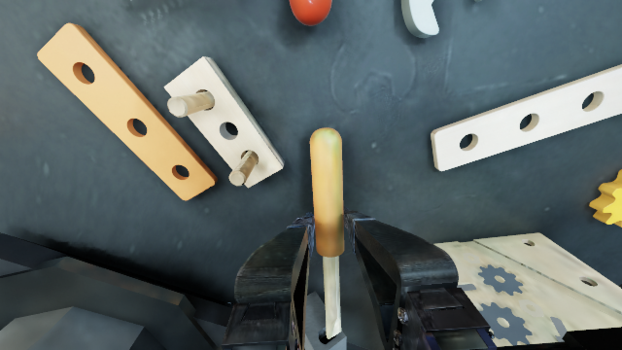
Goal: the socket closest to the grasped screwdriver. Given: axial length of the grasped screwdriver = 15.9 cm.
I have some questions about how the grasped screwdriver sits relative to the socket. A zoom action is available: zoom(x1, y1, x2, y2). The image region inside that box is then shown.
zoom(270, 250, 370, 350)
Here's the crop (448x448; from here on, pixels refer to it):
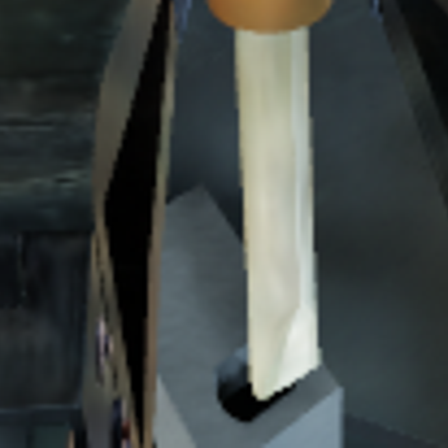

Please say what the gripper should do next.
Swing the grasped screwdriver's back end 11.4° to the near side, pivoting on its leading end. Move the grasped screwdriver 5.5 mm left and 4.2 mm to the far side. Then push it straight in.

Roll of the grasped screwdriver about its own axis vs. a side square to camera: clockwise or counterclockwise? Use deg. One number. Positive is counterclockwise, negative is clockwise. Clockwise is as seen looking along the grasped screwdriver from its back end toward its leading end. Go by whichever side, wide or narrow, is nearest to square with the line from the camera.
32.6
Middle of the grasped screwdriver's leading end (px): (285, 377)
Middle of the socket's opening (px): (254, 377)
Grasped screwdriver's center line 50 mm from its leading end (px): (275, 137)
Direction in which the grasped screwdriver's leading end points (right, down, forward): [0.06, 0.97, 0.24]
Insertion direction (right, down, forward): [0.07, 0.90, 0.43]
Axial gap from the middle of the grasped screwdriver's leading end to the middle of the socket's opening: 7.9 mm
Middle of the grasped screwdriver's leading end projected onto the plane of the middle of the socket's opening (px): (286, 403)
